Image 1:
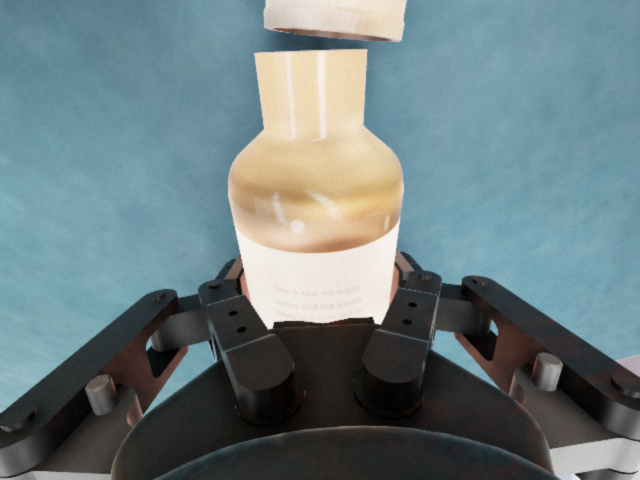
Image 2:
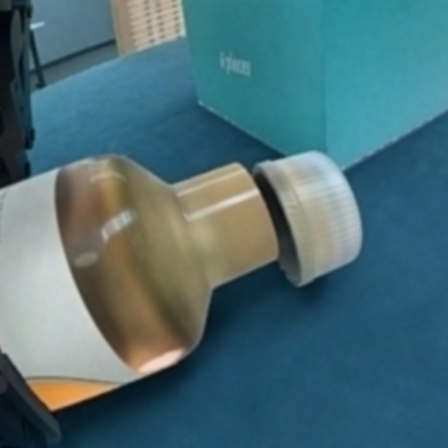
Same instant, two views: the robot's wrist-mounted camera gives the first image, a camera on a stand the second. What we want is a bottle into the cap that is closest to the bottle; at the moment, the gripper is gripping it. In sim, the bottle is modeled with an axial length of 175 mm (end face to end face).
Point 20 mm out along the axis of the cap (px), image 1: (326, 106)
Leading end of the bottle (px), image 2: (252, 212)
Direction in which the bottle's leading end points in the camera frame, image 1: [-0.03, -0.83, -0.56]
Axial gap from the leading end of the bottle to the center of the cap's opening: 5 mm
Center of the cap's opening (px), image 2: (274, 226)
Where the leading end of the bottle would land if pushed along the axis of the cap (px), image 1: (311, 32)
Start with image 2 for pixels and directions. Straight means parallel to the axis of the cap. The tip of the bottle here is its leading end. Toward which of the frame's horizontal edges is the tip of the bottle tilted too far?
Toward the top edge
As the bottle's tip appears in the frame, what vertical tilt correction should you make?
Tip tilted down
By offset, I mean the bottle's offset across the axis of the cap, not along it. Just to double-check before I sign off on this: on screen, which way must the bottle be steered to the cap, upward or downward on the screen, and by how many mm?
Downward, 7 mm
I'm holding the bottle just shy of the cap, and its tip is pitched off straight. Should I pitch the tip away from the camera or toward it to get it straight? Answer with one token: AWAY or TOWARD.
TOWARD
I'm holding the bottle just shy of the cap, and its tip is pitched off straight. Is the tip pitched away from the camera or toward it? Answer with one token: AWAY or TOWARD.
AWAY
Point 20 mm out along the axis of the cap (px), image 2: (215, 246)
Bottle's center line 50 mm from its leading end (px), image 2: (109, 269)
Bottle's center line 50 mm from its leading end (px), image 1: (316, 199)
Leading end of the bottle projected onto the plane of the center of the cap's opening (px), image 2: (265, 208)
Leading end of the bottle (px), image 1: (310, 51)
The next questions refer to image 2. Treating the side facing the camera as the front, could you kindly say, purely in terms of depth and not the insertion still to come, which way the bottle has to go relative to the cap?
Toward the front
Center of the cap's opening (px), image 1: (332, 35)
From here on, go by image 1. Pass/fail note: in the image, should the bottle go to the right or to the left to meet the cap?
To the right
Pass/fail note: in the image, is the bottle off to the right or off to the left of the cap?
Off to the left
